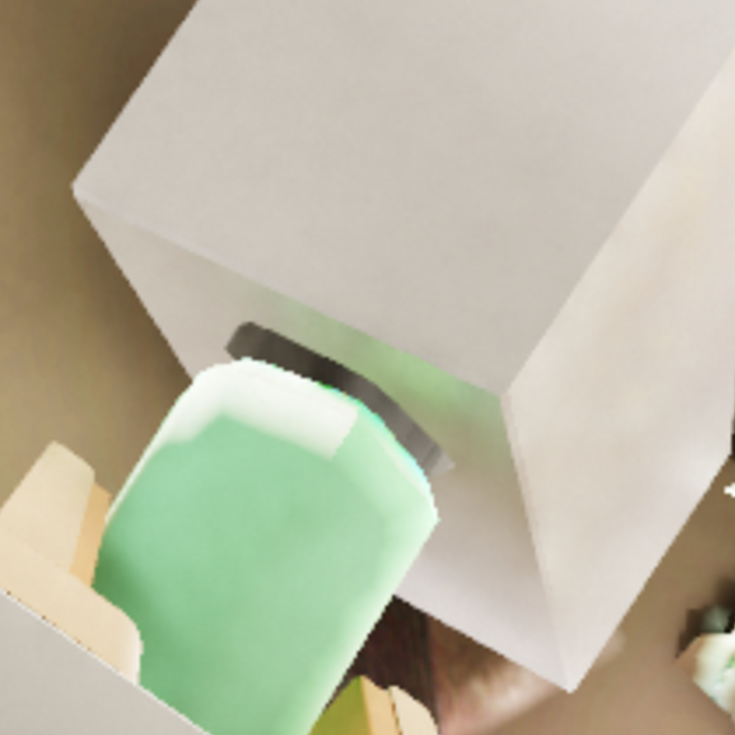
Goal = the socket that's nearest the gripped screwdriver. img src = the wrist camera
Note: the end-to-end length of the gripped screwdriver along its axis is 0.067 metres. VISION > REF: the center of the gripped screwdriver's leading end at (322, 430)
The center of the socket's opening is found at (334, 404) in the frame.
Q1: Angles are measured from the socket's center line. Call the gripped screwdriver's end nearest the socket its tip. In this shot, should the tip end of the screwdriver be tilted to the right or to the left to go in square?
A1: It should be tilted to the right.
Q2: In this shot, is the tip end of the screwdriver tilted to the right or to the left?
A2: It's tilted to the left.
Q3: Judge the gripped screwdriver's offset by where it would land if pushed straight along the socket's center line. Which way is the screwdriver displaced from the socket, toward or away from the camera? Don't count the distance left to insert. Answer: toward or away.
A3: toward
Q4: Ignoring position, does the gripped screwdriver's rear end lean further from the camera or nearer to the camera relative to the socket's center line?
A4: nearer
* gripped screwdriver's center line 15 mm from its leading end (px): (231, 576)
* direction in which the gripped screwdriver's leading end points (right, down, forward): [0.53, -0.82, 0.23]
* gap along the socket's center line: 6.2 mm
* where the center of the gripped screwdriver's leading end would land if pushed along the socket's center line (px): (363, 369)
